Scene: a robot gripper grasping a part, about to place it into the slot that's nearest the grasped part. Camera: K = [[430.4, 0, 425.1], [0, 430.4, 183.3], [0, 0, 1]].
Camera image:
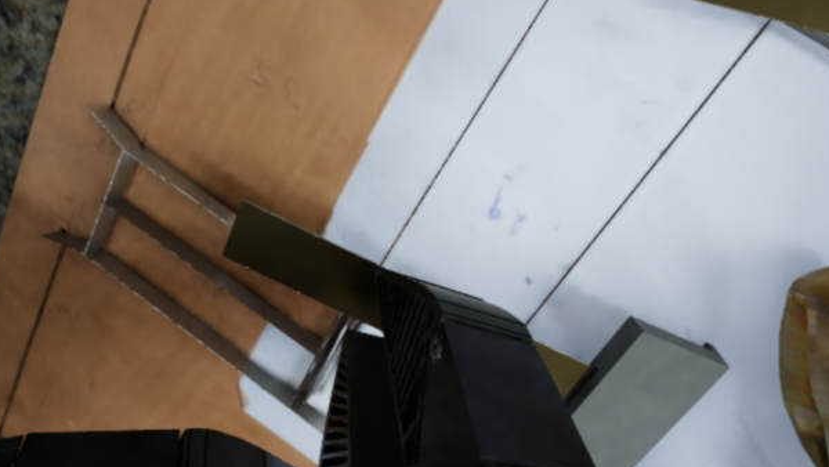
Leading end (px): [571, 388]
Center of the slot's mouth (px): [577, 391]
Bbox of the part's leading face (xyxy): [553, 364, 590, 410]
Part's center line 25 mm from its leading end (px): [510, 359]
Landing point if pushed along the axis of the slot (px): [576, 390]
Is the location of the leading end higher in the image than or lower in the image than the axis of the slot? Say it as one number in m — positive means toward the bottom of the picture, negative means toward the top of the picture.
0.000
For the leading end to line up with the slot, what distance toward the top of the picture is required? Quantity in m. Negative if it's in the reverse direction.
0.000
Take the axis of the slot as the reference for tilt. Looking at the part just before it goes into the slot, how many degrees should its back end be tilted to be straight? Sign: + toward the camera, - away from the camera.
+12°
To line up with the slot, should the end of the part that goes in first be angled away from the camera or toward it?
away
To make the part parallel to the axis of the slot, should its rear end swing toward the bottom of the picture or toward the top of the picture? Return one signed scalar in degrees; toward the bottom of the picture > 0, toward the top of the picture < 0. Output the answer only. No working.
6
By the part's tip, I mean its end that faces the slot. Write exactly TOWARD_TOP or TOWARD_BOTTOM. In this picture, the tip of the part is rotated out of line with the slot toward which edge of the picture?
TOWARD_BOTTOM
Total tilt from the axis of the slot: 14 deg
